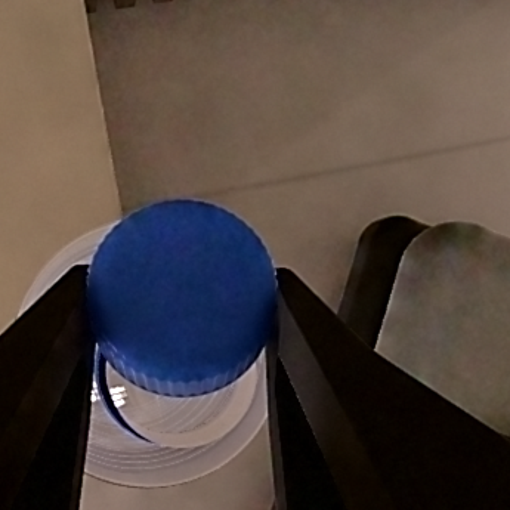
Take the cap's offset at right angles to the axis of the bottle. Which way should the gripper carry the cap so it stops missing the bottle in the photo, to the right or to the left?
It should carry it to the right.
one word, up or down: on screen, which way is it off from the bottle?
up
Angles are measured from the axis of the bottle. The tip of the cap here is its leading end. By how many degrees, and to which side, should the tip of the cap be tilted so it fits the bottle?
8° to the left
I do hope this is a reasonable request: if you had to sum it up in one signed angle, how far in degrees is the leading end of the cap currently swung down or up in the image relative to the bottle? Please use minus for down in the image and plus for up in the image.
-16°
